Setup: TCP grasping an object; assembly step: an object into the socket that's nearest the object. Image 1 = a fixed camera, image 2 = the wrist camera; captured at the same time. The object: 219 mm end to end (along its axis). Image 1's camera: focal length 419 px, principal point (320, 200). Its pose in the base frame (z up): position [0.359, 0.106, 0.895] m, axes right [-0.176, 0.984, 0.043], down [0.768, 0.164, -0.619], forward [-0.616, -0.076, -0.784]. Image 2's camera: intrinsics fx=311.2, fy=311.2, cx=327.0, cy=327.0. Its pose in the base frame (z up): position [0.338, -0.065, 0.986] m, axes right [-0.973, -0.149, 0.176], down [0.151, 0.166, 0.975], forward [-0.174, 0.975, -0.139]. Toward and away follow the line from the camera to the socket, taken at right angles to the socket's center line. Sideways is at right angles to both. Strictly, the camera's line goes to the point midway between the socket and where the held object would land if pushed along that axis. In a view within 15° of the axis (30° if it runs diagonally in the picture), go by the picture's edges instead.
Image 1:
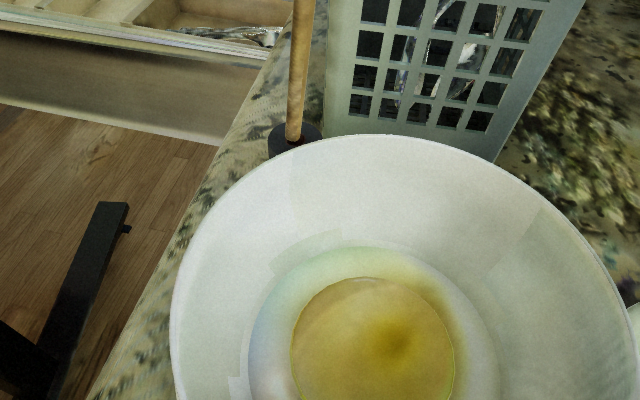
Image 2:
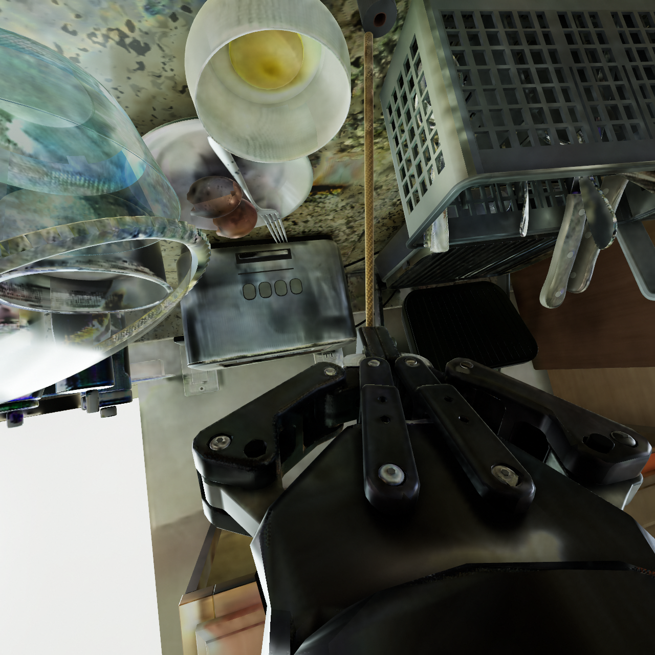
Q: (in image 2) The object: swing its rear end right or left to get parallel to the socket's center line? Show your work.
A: Leading end at (368, 35)
50 mm back along its center line: (368, 115)
If it were straight, that would be at (385, 108)
The difference has a component of 18.0 px left
At about 1.85 px/mm, that's 18.0 / 1.85 = 9.7 mm
Its rear end leans asin(9.7 / 50) = 11° that way, so its leading end points right
So: right
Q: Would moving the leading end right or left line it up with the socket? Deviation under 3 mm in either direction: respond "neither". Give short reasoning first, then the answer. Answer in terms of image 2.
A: Leading end at (368, 35), socket at (379, 19)
Gap along the axis ≈ 10.0 mm
Pushed straight in, it lands at (365, 21)
Its miss has a component of 15.2 px left
Scale that way ≈ 1.85 px/mm
Offset = 15.2 / 1.85 = 8.2 mm
So: right
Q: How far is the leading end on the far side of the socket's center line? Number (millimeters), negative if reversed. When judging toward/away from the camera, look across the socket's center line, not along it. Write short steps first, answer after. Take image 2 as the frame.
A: Image 2: leading end at (368, 35), socket at (379, 19)
Image 1: leading end at (292, 136), socket at (295, 139)
Let g be the gap along the axis, d the offset away from image 2's camera, and s the offset to the right in image 2
s ≈ -8.2 mm
In image 2 it looks 3.5 mm out along the axis: 0.65 g + 0.76 d + 0.02 s = 3.5
In image 1 it looks -1.0 mm across the axis (right is positive): 0.95 d - 0.31 s = -1.0
Solving: g = 10.0 mm, d = -3.7 mm
So: -3.7
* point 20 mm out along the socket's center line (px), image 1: (295, 96)
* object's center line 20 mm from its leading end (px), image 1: (296, 96)
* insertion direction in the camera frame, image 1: [-0.04, 0.62, 0.78]
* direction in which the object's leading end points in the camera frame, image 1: [-0.11, 0.46, 0.88]
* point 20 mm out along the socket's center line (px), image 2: (386, 48)
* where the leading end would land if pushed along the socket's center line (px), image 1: (292, 156)
